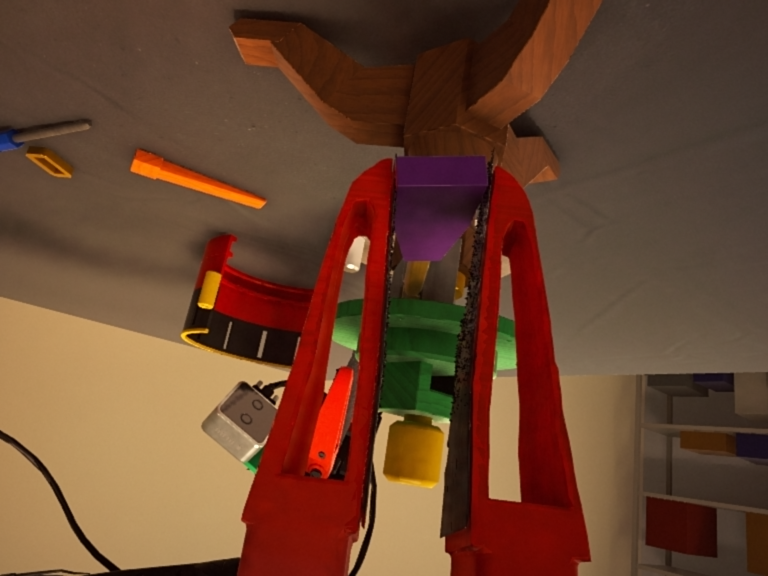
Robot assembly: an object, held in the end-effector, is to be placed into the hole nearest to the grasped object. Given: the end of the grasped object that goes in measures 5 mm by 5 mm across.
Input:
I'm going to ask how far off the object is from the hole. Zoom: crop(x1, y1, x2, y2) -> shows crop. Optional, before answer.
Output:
crop(360, 230, 460, 330)
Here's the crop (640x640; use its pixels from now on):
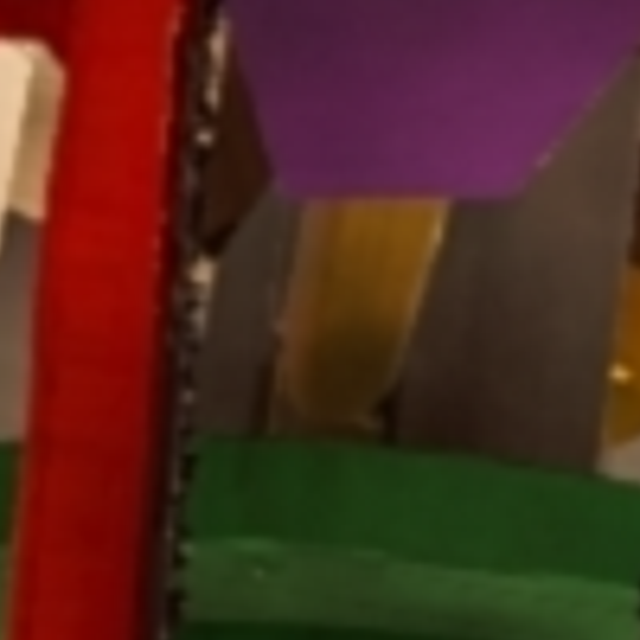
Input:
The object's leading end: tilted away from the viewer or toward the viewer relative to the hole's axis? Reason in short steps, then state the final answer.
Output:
Leading end at (331, 376)
30 mm back along its center line: (386, 162)
If it were straight, that would be at (318, 138)
The difference has a component of 26.8 px toward the viewer
At about 23.68 px/mm, that's 26.8 / 23.68 = 1.1 mm
Its rear end leans asin(1.1 / 30) = 2° that way, so its leading end points away from the viewer
So: away
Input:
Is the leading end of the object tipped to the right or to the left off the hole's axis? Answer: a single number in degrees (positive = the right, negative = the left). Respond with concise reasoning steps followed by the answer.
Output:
Leading end at (331, 376)
30 mm back along its center line: (386, 162)
If it were straight, that would be at (318, 138)
The difference has a component of 66.0 px to the right
At about 25.51 px/mm, that's 66.0 / 25.51 = 2.6 mm
Its rear end leans asin(2.6 / 30) = 5° that way, so its leading end points to the left
So: -5
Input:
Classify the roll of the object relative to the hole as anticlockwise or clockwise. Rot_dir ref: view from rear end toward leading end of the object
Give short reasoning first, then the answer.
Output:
Across its leading end, its midline runs from (291, 377) to (372, 375)
Matched to the hole, that would run from (291, 369) to (372, 383)
So it's rolled about 10° anticlockwise
So: anticlockwise
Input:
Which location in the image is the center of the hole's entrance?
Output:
(328, 395)
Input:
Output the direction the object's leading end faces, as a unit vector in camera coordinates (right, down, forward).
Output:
[-0.02, 0.28, 0.96]
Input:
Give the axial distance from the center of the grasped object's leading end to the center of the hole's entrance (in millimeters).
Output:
3.6 mm
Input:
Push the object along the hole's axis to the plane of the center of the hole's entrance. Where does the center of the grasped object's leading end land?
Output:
(333, 399)
